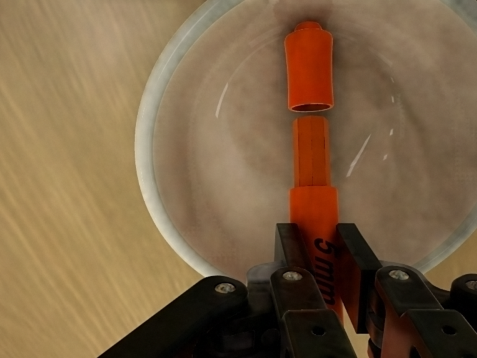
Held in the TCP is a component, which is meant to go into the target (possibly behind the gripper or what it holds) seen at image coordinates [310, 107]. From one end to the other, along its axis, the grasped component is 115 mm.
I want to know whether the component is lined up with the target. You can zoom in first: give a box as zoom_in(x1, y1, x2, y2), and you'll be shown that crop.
zoom_in(230, 80, 390, 240)
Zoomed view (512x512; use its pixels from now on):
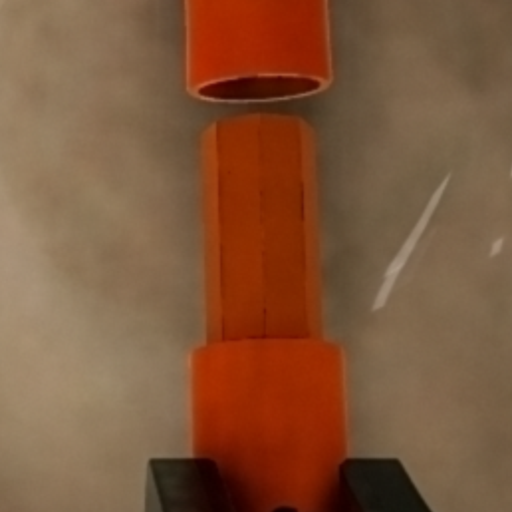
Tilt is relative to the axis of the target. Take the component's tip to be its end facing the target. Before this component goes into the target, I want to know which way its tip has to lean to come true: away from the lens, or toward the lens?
Toward the lens
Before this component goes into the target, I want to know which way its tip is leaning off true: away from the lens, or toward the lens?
Away from the lens
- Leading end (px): (257, 132)
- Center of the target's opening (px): (259, 88)
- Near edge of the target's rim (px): (258, 76)
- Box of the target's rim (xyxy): [198, 75, 320, 100]
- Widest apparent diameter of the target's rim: 122 px
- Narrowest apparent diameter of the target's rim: 23 px
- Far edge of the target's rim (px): (259, 99)
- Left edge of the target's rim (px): (197, 92)
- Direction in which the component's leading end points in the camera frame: [0.00, -0.98, 0.22]
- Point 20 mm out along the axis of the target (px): (265, 252)
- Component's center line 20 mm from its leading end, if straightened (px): (263, 298)
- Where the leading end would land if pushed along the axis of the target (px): (255, 85)
